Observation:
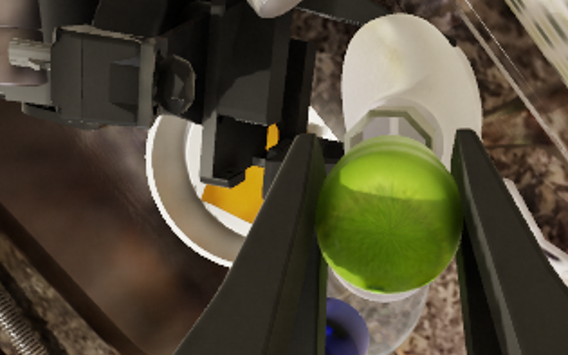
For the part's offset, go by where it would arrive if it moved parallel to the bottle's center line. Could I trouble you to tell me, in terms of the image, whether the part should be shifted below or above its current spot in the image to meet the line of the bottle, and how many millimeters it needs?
Above, 8.0 mm
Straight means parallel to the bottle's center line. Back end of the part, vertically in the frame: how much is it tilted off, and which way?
4°, up
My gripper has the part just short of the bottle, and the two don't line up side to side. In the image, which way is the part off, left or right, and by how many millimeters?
Right, 1.4 mm
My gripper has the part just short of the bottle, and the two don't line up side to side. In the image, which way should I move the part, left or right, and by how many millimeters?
Left, 1.4 mm
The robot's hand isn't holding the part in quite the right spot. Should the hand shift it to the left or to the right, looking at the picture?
It should shift it to the left.
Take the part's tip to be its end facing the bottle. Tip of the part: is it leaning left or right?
Left.
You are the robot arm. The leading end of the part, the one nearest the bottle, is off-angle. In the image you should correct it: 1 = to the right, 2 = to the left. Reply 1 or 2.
1
